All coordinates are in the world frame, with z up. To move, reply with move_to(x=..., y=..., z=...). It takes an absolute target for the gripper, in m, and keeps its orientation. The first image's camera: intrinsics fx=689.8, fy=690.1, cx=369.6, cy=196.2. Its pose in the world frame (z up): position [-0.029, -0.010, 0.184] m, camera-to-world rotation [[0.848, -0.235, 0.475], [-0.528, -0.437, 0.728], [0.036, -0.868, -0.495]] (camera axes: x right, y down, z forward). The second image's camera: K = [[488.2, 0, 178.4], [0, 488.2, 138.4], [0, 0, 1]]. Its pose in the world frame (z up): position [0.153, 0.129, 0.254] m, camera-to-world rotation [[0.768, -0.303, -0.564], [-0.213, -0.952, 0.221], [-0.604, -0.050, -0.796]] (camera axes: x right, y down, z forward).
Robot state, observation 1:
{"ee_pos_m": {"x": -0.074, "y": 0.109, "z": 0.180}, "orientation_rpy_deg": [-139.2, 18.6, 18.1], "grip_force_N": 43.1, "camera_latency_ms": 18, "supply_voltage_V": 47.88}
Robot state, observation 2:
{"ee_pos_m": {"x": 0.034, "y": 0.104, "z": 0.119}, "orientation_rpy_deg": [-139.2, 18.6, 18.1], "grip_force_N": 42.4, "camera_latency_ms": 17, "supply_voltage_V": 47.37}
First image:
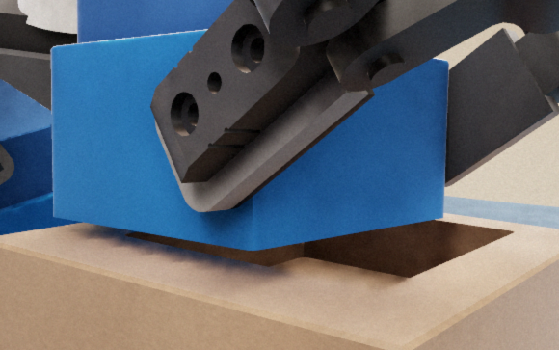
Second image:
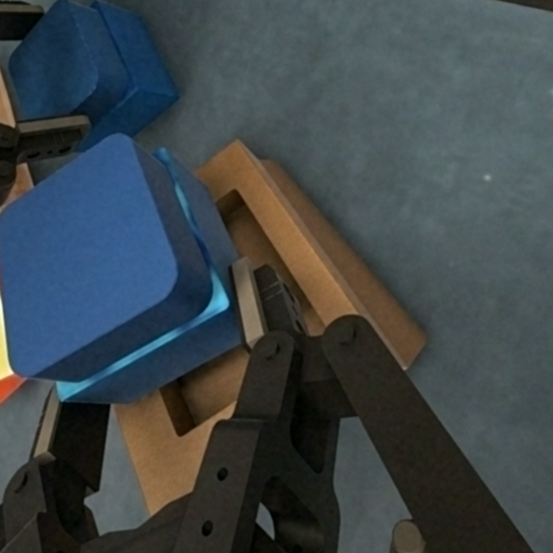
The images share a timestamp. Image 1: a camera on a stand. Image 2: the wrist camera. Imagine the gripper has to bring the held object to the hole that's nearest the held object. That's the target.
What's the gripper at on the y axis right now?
0.104 m
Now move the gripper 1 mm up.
move_to(x=0.034, y=0.104, z=0.120)
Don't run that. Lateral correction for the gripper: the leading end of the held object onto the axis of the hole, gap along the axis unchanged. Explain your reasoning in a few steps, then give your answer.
Now at {"x": 0.034, "y": 0.104, "z": 0.119}
Move by {"x": 0.016, "y": -0.008, "z": -0.001}
x: 0.034 + 0.016 = 0.050
y: 0.104 - 0.008 = 0.096
z: 0.119 - 0.001 = 0.118
=> move_to(x=0.050, y=0.096, z=0.118)
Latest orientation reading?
[-139.2, 18.6, 18.1]
